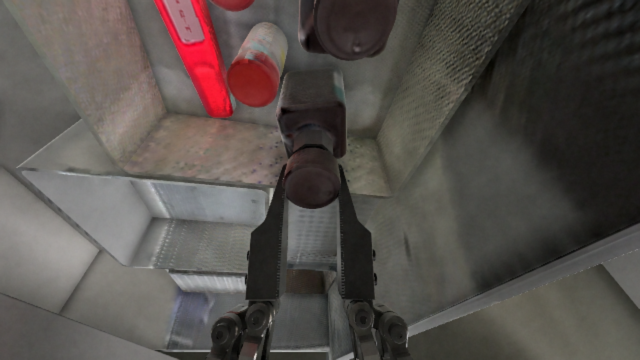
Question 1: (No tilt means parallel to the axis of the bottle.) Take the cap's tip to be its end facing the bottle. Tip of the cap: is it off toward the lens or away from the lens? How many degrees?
Away from the lens, 10°

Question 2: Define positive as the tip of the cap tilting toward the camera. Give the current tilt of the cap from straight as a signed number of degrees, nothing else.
-10
